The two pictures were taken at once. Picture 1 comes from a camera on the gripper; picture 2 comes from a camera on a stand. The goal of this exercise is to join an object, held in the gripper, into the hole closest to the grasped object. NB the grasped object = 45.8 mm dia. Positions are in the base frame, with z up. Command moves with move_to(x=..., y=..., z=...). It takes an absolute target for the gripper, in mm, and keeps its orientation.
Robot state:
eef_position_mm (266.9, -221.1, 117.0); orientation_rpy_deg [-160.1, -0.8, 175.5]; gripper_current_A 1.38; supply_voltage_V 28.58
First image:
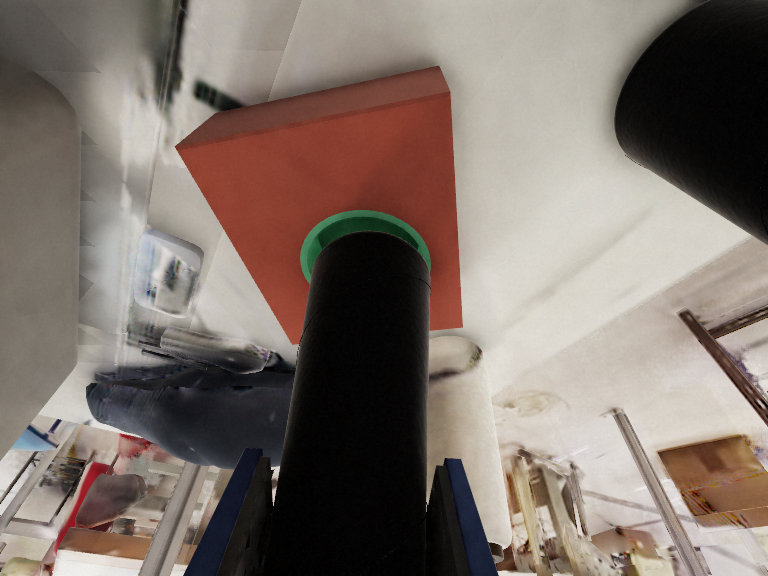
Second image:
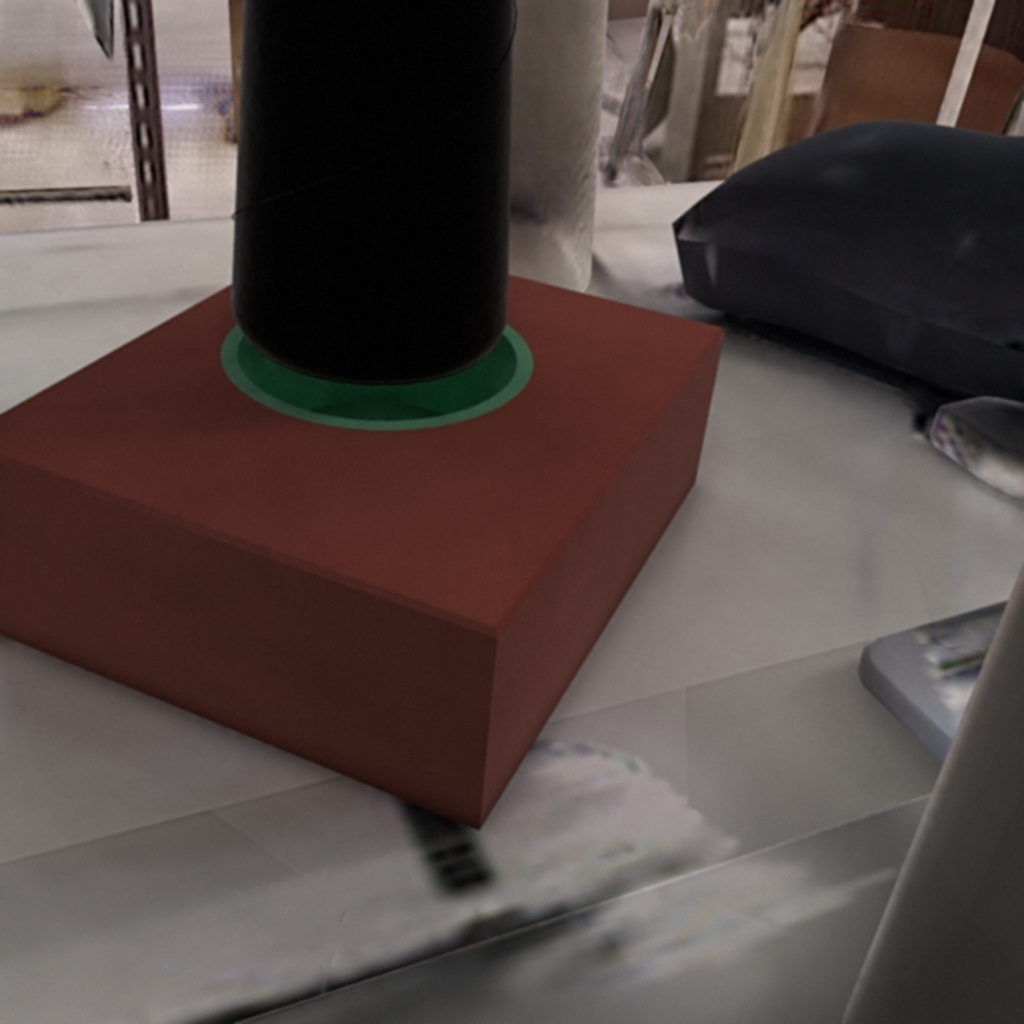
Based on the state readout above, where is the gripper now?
(266.9, -221.1, 117.0)

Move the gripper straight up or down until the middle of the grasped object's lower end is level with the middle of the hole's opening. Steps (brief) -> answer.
Now at (266.9, -221.1, 117.0)
Move by (0.0, 0.0, -3.0)
x: 266.9 + 0.0 = 266.9
y: -221.1 + 0.0 = -221.1
z: 117.0 - 3.0 = 114.0
=> move_to(x=266.9, y=-221.1, z=114.0)
